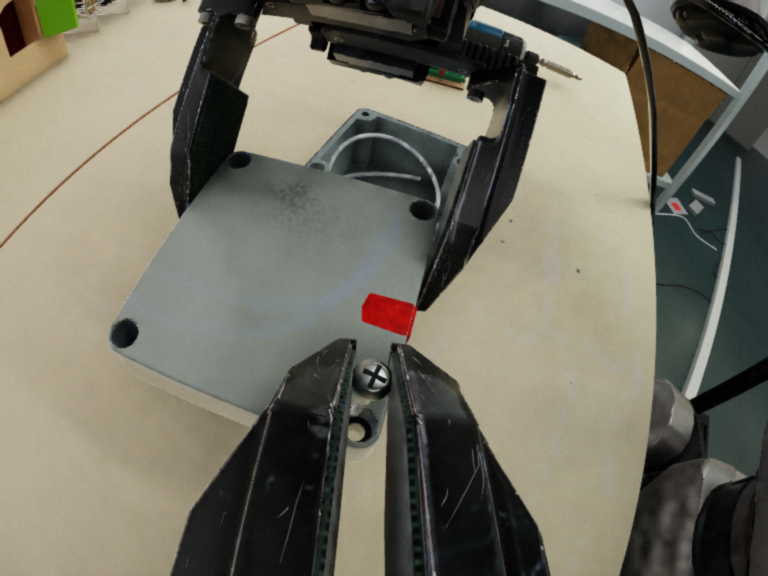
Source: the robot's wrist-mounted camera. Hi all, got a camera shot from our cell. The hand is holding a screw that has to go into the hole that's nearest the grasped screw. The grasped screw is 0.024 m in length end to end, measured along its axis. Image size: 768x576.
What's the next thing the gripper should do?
Swing the screw's tail end 4° to the left, pivoting on its bottom. Move the screw 2 mm to the right and 3 mm toward the bottom of the picture. Then guide it straight in.
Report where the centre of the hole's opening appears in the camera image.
[358, 424]
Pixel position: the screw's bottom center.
[351, 409]
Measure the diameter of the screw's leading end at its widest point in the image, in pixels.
20 px
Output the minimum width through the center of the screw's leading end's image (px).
18 px
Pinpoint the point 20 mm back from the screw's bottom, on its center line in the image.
[369, 382]
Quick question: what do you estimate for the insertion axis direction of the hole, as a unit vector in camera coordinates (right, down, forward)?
[-0.16, 0.53, 0.83]
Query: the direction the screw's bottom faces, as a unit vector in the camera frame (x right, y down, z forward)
[-0.23, 0.50, 0.83]
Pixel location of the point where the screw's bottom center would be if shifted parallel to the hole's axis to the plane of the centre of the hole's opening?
[350, 410]
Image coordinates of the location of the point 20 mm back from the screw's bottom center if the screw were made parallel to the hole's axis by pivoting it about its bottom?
[361, 380]
